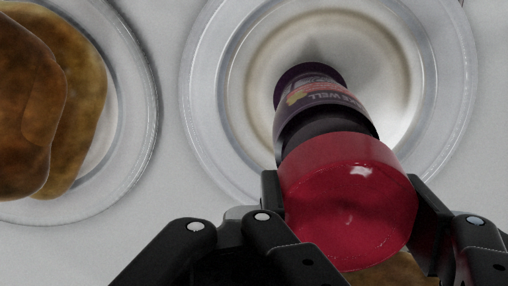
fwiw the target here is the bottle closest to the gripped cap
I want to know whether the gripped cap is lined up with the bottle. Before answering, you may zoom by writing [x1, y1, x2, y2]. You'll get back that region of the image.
[240, 56, 470, 286]
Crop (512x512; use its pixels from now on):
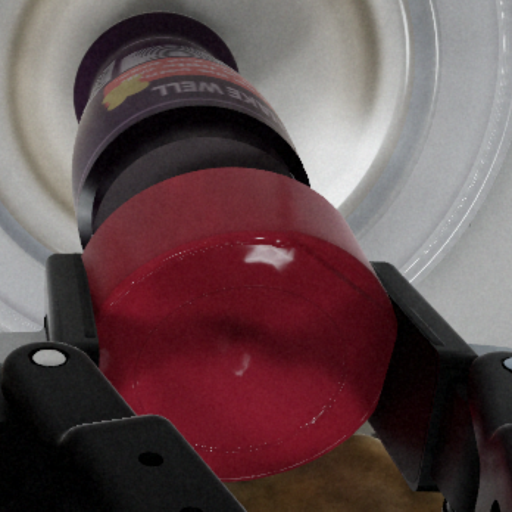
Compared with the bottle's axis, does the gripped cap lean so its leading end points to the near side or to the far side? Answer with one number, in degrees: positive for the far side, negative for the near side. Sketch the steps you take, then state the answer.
If it were straight, the gripped cap would be seen about 28° from end-on
It's seen about 37° from end-on
Its back end leans 37 - 28 = 9° to the far side, so its leading end points to the near side
Answer: -9
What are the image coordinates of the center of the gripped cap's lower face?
(215, 292)
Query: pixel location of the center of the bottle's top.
(201, 241)
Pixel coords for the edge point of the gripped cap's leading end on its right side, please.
(359, 251)
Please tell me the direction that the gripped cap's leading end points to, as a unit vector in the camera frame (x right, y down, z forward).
[-0.01, -0.50, 0.87]
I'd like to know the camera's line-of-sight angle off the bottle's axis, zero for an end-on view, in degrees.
25°
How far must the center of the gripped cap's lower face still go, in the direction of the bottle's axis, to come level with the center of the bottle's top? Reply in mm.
20.9 mm
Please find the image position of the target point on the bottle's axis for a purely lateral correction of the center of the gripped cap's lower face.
(217, 291)
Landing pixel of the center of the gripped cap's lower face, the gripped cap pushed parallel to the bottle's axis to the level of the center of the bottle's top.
(200, 242)
